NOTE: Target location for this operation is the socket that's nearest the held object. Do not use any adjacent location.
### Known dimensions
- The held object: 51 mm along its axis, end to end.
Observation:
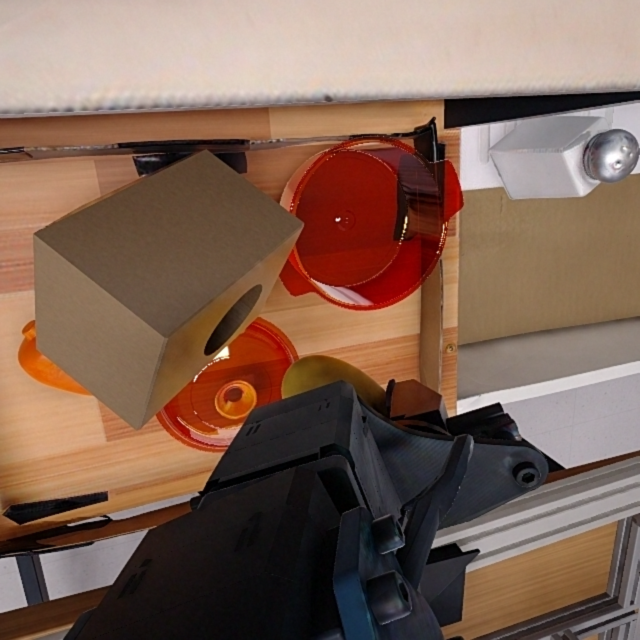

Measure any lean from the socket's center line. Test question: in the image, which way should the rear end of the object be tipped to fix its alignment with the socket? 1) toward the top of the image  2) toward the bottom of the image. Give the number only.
1
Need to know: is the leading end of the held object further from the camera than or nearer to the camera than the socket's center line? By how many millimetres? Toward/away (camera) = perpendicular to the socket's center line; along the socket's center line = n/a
4.7 mm nearer
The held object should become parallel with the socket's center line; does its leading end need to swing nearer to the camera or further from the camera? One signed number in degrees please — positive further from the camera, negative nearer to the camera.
-10.1
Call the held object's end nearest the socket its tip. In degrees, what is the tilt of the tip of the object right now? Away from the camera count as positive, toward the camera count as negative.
+10.1°
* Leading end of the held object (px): (291, 366)
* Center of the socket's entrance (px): (233, 320)
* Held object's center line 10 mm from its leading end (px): (310, 384)
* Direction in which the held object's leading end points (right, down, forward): [-0.73, -0.63, 0.25]
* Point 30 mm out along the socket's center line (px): (295, 368)
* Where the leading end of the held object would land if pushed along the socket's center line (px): (230, 319)
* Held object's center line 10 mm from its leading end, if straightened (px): (312, 383)
